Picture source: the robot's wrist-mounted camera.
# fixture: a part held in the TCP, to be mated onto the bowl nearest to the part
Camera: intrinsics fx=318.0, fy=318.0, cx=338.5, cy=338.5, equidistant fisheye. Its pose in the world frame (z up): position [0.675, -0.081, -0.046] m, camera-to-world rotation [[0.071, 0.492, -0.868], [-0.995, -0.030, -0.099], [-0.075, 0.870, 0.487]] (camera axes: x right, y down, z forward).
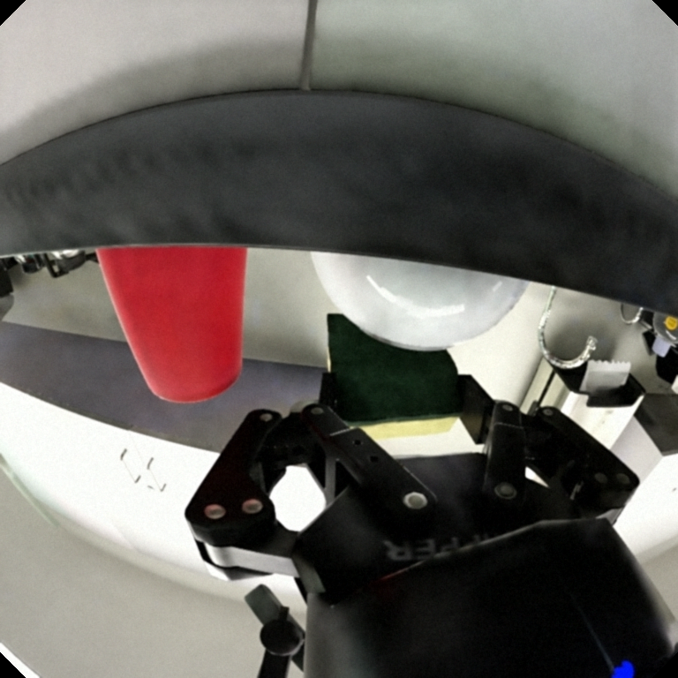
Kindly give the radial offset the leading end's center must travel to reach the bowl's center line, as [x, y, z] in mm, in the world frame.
[-7.9, -7.7, 0.0]

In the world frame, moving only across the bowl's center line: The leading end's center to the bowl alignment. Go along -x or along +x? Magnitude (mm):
-x, 7.9 mm

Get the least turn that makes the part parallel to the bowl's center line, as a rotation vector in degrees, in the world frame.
[-3, 16, 0]

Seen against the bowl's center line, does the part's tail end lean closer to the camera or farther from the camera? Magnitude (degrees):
farther, 16.1°

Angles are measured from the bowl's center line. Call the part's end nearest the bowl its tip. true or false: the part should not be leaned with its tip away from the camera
false

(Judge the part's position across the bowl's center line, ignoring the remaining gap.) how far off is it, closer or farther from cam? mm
closer, 10.0 mm

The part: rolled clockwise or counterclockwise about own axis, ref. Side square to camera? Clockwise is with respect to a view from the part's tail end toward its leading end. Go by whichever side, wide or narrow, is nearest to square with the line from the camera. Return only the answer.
clockwise

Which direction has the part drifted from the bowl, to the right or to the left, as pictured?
It has drifted to the left.

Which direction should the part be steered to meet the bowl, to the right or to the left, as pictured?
It should be steered to the right.
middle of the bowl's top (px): [408, 320]
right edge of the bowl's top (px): [464, 331]
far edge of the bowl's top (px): [411, 300]
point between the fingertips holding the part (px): [395, 385]
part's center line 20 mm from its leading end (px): [387, 378]
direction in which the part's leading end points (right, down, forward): [0.04, -0.70, -0.71]
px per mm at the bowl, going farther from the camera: 0.7
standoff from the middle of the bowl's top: 18.7 mm
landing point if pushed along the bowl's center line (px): [399, 326]
